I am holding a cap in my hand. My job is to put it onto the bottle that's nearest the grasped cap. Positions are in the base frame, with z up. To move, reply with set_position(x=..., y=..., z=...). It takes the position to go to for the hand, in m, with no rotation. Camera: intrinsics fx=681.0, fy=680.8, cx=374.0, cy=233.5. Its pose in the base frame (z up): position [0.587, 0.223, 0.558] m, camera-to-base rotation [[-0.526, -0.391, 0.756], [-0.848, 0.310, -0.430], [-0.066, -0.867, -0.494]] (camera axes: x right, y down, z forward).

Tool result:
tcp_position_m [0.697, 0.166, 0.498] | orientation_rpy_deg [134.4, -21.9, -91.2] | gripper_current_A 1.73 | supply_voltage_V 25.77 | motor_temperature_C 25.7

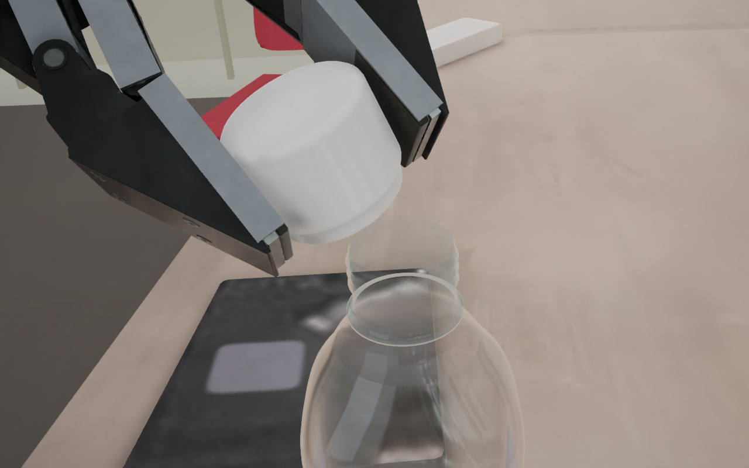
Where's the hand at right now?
[0.697, 0.166, 0.498]
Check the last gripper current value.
1.73 A
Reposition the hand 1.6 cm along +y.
set_position(x=0.697, y=0.182, z=0.498)
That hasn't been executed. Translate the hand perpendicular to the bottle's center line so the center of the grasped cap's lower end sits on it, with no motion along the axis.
set_position(x=0.695, y=0.152, z=0.498)
